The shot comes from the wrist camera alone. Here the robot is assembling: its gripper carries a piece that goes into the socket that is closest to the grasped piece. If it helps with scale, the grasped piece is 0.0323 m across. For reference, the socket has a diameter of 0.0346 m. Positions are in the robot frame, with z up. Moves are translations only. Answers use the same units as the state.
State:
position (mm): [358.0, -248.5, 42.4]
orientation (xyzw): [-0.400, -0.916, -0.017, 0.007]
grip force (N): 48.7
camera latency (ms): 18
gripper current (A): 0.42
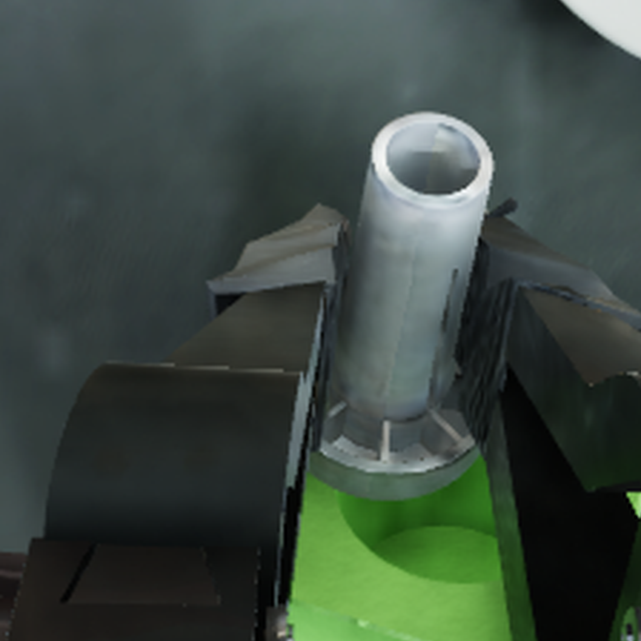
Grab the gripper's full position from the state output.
[358.0, -248.5, 42.4]
